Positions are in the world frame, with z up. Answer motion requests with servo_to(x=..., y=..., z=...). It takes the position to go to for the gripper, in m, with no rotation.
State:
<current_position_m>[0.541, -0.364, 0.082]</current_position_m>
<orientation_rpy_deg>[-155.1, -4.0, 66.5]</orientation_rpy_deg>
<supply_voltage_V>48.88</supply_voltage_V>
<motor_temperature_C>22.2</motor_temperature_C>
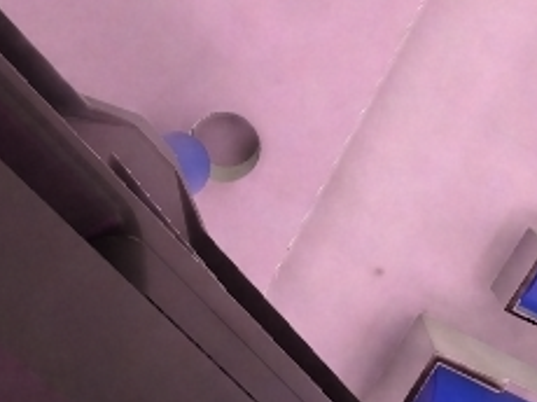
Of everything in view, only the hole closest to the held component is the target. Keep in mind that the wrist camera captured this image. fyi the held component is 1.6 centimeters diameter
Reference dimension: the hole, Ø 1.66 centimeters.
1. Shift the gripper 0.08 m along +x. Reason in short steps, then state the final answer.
Now at [0.541, -0.364, 0.082]
Move by [0.080, 0.000, 0.000]
x: 0.541 + 0.080 = 0.621
y: -0.364 + 0.000 = -0.364
z: 0.082 + 0.000 = 0.082
Answer: servo_to(x=0.621, y=-0.364, z=0.082)
